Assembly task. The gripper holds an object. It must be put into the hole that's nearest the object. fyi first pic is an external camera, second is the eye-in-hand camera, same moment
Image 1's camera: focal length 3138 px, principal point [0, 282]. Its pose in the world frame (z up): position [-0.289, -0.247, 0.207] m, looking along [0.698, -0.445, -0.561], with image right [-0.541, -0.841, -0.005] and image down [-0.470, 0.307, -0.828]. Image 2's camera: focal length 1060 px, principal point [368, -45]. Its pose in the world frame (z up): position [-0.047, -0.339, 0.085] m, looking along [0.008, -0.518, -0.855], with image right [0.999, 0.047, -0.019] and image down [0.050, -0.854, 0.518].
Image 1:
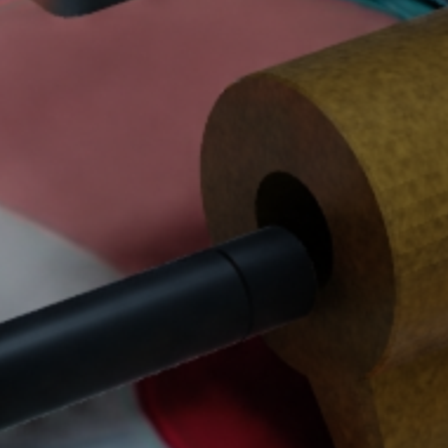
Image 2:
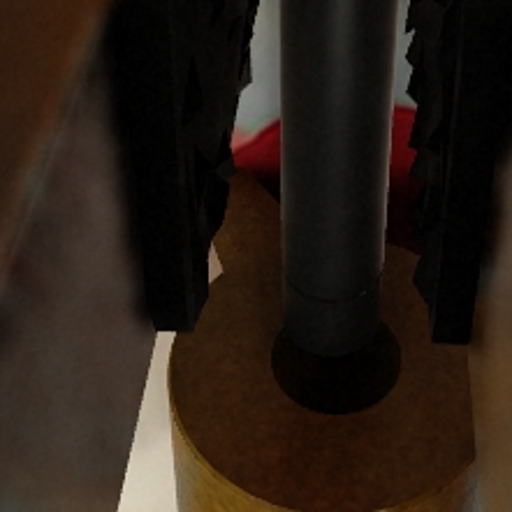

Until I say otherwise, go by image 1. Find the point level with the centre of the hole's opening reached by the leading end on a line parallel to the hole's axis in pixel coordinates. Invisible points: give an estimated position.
[296, 268]
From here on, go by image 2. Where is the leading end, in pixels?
[331, 318]
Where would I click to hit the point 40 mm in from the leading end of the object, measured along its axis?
[337, 51]
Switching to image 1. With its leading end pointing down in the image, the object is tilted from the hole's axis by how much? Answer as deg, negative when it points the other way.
1
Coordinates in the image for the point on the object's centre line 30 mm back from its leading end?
[80, 347]
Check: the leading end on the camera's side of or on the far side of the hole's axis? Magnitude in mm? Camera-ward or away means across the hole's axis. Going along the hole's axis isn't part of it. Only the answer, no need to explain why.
Far side, 2.3 mm
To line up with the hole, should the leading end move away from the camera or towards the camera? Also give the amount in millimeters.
Towards, 2.3 mm
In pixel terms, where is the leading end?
[289, 270]
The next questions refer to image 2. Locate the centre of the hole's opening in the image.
[336, 356]
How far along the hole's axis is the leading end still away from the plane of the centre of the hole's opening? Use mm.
1.1 mm
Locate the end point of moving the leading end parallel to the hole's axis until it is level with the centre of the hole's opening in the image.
[331, 324]
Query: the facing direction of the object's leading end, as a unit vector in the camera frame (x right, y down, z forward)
[-0.04, 0.84, 0.54]
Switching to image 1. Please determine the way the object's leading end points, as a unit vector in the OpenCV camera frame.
[0.83, -0.29, 0.47]
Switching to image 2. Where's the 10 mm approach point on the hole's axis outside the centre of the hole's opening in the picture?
[339, 297]
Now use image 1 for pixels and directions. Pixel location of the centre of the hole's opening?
[293, 232]
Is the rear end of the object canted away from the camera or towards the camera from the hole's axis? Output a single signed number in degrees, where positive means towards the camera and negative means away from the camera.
1
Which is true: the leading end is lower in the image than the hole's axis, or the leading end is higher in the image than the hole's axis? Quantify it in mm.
Lower, 4.1 mm
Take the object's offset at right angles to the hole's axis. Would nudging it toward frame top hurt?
No
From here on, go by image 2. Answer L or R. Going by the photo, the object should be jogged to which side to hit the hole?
R
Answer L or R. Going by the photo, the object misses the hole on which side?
L
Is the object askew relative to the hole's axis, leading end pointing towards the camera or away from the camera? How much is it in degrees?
Away, 1°
